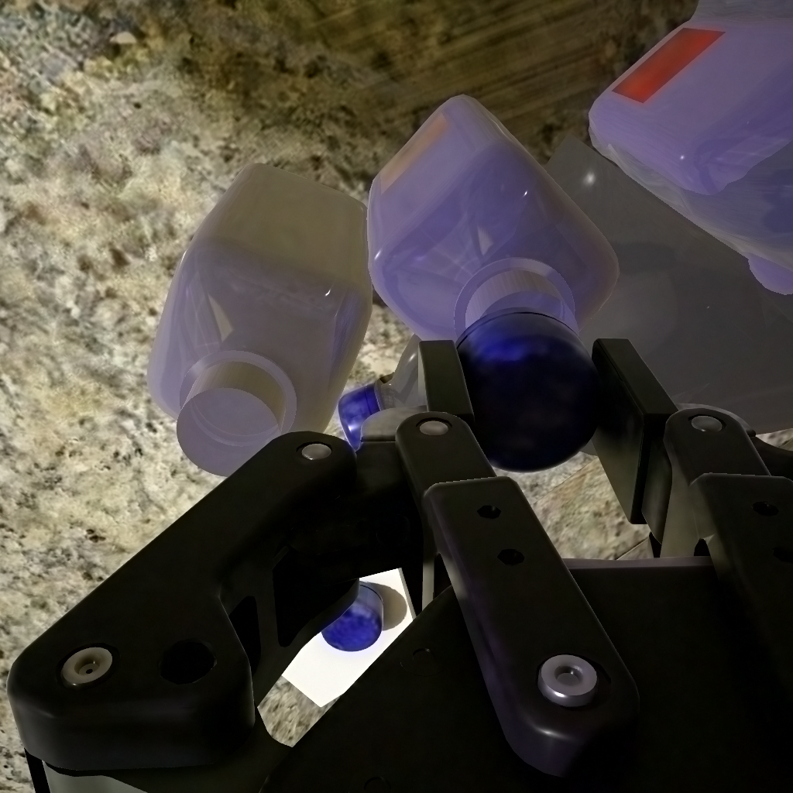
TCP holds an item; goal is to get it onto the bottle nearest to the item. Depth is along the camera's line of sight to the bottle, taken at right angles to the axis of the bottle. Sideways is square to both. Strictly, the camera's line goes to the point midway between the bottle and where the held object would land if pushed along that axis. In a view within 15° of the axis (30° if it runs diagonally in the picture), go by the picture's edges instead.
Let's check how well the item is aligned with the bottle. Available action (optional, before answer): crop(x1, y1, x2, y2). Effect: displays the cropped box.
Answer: crop(400, 270, 650, 520)
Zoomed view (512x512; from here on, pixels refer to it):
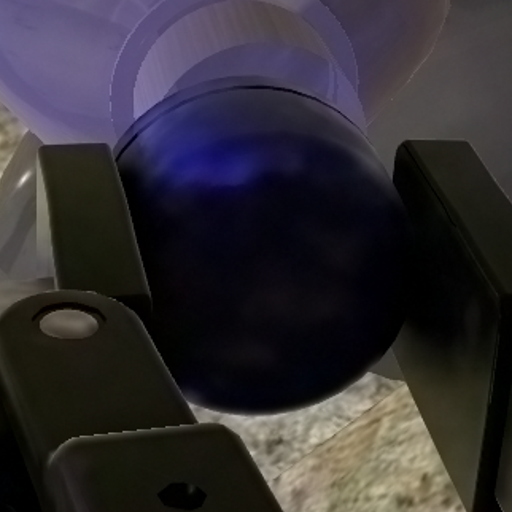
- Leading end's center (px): (237, 212)
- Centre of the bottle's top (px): (256, 147)
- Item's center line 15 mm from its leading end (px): (260, 275)
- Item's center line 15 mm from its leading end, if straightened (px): (262, 277)
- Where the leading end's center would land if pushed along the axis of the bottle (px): (206, 133)

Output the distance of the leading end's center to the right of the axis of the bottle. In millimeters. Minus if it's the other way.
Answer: -4.7

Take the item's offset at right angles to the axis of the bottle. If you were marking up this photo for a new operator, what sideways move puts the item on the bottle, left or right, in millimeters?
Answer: Right, 4.7 mm

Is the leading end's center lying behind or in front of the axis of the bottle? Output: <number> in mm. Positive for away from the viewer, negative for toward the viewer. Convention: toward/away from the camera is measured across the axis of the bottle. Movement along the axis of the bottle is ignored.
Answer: -4.2

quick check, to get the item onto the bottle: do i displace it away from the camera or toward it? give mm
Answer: away from the camera, 4.2 mm
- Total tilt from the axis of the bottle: 1°
